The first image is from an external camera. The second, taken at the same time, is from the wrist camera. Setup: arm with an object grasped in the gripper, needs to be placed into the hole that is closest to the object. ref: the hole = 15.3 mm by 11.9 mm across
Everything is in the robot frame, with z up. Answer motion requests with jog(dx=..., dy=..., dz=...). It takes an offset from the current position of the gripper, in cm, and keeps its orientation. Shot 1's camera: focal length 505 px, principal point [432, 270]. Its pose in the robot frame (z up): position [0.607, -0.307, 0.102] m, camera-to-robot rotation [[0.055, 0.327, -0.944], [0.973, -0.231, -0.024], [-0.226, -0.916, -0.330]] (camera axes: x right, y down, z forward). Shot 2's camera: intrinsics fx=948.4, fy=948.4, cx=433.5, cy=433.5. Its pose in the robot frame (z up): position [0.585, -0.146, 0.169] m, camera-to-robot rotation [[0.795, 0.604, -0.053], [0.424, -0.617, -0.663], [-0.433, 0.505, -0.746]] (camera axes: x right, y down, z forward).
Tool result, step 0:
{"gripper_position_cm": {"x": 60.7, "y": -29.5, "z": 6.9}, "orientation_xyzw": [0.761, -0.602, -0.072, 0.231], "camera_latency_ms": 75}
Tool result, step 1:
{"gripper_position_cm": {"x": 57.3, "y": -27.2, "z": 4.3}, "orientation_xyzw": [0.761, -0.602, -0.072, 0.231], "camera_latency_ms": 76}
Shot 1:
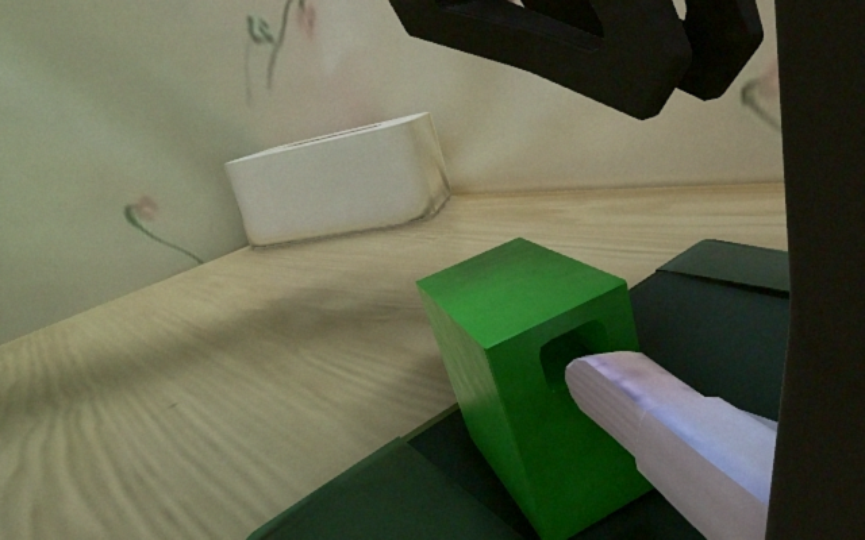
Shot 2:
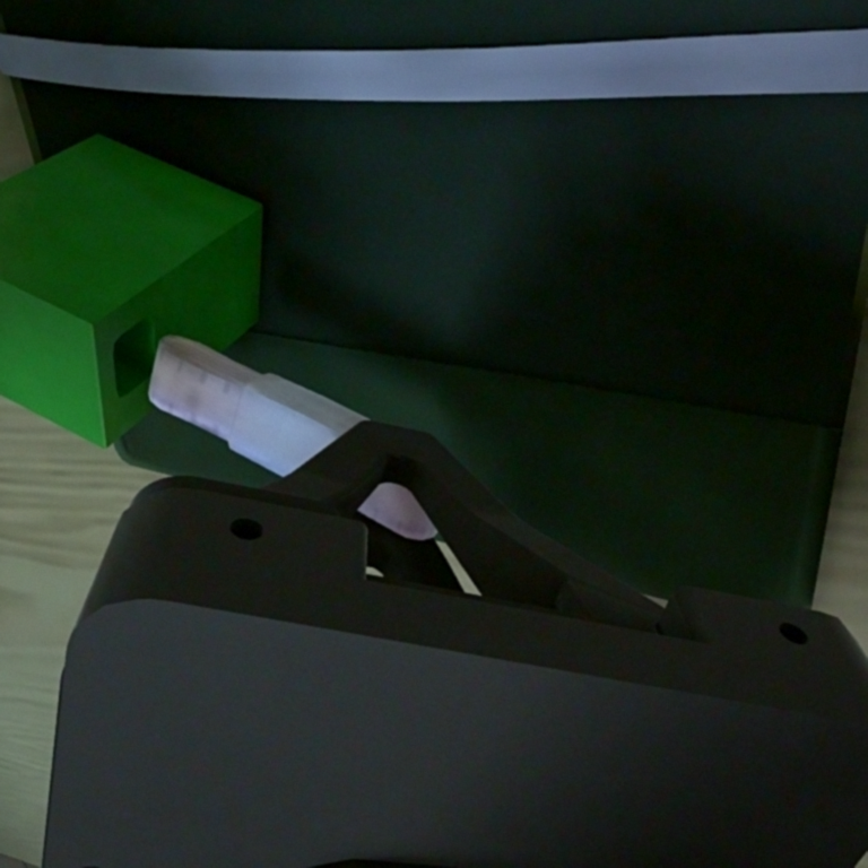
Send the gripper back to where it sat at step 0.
jog(dx=3.4, dy=-2.3, dz=2.6)
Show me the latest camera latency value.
76 ms
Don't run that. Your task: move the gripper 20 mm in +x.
jog(dx=2.0, dy=0.0, dz=0.0)
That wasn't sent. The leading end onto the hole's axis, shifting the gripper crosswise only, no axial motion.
jog(dx=0.0, dy=0.0, dz=0.0)
